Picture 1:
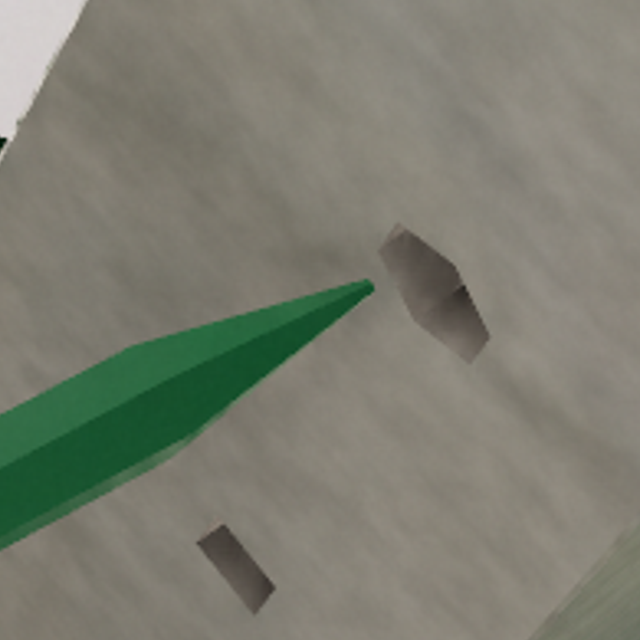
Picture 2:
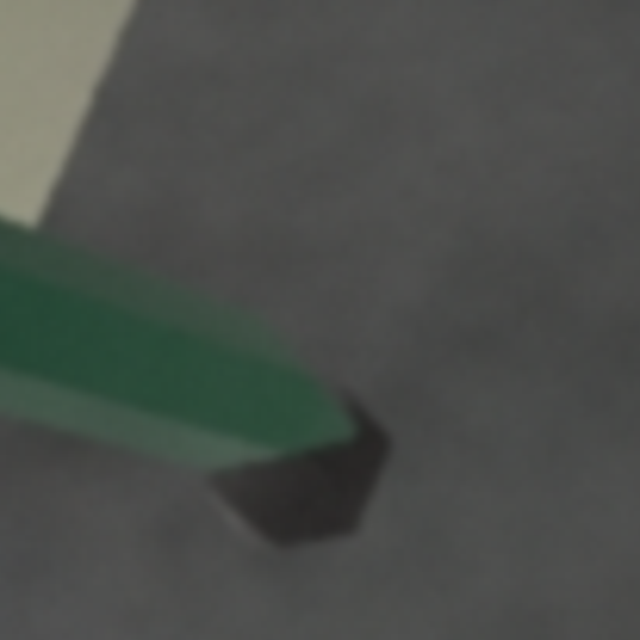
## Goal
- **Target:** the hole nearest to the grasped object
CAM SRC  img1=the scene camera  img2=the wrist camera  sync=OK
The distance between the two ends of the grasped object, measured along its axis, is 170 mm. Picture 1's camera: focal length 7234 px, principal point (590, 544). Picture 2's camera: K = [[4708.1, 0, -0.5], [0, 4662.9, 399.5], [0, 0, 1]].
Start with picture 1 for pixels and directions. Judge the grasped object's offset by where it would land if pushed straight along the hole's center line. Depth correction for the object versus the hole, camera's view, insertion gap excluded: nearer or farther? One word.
nearer
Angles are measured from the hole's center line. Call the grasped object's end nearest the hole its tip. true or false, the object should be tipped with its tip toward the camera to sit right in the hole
true
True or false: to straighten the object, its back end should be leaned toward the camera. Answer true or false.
false
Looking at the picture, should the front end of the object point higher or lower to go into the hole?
higher
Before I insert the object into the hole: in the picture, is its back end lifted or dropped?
Lifted
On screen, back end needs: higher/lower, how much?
Lower, 6.5°
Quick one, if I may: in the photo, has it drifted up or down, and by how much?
Up, 2.6 mm
